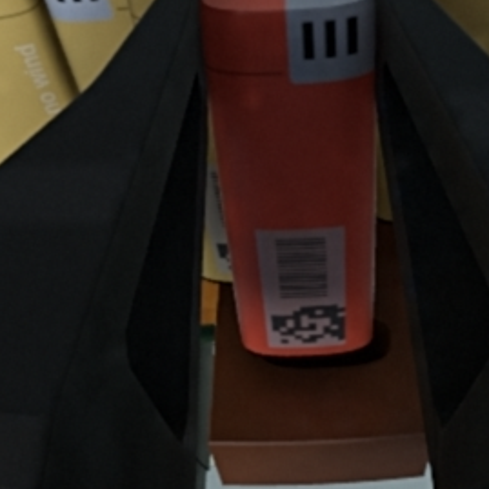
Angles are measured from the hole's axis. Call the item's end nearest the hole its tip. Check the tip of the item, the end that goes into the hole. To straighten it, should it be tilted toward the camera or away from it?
Away from it
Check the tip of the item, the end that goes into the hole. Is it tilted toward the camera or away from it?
Toward the camera
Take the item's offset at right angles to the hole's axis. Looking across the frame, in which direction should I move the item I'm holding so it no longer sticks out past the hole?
To the right.
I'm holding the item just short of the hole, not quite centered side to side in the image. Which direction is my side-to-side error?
Leftward.
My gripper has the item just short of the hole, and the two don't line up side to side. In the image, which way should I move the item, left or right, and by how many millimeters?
Right, 3.4 mm
